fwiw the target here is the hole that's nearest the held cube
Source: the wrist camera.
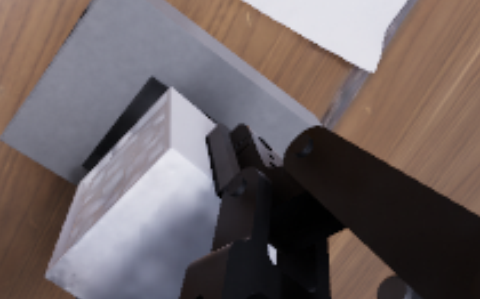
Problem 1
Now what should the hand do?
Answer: Twist the held cube 5.0° counterclockwise, as seen from its back end. Move the held cube 5.1 mm left and 6.9 mm to the far side. Then push it straight in.
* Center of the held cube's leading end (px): (173, 175)
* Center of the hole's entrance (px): (162, 153)
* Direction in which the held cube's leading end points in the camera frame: [-0.06, -0.33, 0.94]
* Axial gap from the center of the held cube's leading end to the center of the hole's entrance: 30.9 mm
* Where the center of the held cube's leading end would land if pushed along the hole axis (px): (174, 140)
